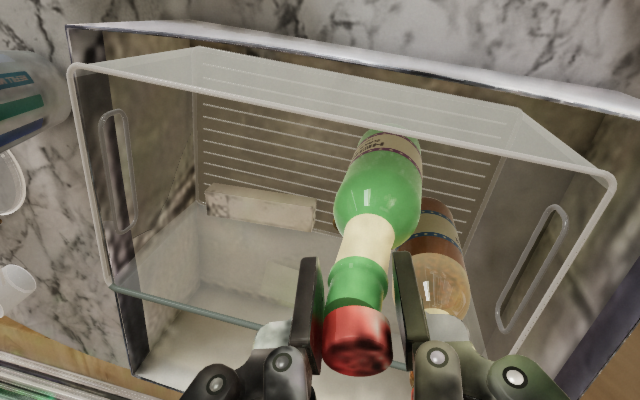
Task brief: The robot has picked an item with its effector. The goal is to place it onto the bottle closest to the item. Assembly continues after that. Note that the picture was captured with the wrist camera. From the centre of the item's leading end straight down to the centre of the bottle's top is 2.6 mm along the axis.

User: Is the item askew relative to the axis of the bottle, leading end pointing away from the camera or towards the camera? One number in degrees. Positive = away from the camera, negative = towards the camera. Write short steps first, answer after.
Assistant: If it were straight, the item would be seen about 47° from end-on
It's seen about 56° from end-on
Its back end leans 56 - 47 = 9° away from the camera, so its leading end points towards the camera
Final answer: -9
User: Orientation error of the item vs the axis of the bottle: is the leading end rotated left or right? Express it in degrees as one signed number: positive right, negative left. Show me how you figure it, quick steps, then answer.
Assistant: Leading end at (356, 326)
10 mm back along its center line: (356, 351)
If it were straight, that would be at (353, 348)
The difference has a component of 3.5 px right
At about 2.95 px/mm, that's 3.5 / 2.95 = 1.2 mm
Its back end leans asin(1.2 / 10) = 7° that way, so its leading end points left
Final answer: -7
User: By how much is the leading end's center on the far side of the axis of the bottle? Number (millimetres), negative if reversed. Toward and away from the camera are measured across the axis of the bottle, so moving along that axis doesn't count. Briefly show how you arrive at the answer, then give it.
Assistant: Leading end at (356, 326), bottle at (351, 319)
Gap along the axis ≈ 2.6 mm
Pushed straight on, it lands at (357, 320)
Its miss has a component of 0.4 px away from the camera
Scale that way ≈ 1.95 px/mm
Offset = 0.4 / 1.95 = 0.2 mm
Final answer: 0.2
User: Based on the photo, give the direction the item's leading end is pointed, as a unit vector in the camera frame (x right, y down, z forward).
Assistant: [0.09, -0.60, 0.80]
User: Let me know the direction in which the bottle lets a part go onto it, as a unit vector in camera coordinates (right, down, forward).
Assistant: [0.20, -0.46, 0.87]
